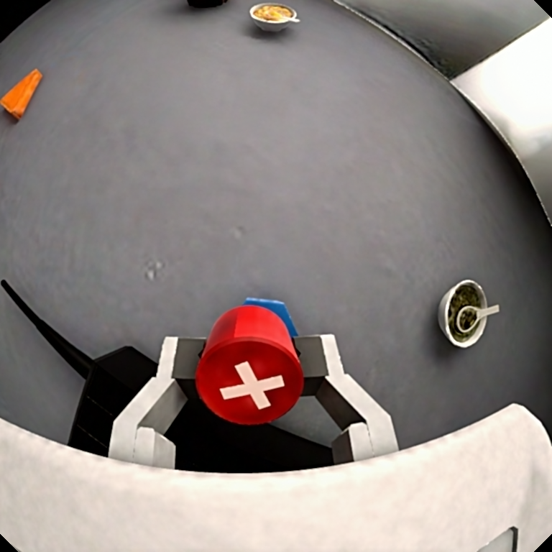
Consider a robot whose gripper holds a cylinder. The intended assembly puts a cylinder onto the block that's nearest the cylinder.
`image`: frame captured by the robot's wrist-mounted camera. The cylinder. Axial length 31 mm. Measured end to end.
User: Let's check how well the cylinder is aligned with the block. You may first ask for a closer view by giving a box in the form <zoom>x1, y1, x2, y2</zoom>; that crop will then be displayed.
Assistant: <zoom>160, 240, 350, 430</zoom>
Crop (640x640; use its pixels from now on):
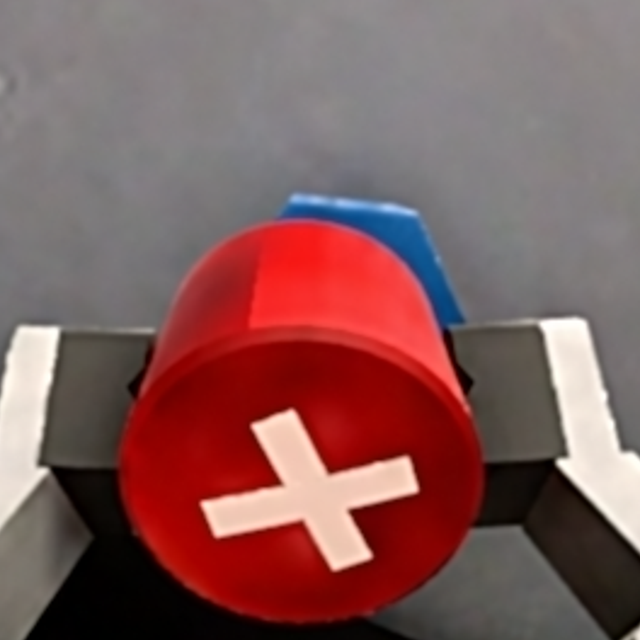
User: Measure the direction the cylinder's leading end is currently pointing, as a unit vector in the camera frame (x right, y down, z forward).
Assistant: [-0.09, -0.16, 0.98]
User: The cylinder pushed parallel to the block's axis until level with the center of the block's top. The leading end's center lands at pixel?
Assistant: (302, 329)
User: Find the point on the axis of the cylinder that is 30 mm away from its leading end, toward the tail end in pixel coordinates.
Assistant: (301, 490)
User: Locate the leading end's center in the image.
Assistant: (301, 347)
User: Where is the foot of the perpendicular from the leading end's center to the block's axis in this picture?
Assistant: (346, 334)
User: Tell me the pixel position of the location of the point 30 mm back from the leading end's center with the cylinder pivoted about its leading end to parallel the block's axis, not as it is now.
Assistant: (298, 419)
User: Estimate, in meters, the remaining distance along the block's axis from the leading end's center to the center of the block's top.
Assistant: Unclear when looking along the axis: about 0.005 to 0.018 m. A look from the side would settle it.
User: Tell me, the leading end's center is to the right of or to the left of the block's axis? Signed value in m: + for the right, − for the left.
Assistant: -0.005
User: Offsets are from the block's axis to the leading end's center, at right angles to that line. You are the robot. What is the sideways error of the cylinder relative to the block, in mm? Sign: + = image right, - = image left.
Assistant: -5 mm
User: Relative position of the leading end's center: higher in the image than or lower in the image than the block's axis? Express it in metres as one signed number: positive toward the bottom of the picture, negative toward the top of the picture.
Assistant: 0.001
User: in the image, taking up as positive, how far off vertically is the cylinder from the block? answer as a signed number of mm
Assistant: -1 mm
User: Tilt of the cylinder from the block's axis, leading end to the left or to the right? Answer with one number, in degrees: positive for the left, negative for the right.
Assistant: 0
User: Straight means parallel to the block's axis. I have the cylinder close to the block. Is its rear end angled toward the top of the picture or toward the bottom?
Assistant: Bottom
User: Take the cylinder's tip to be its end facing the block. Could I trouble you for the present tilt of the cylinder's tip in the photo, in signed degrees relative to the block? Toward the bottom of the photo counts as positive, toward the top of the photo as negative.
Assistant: -13°
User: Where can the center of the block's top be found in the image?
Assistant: (343, 318)
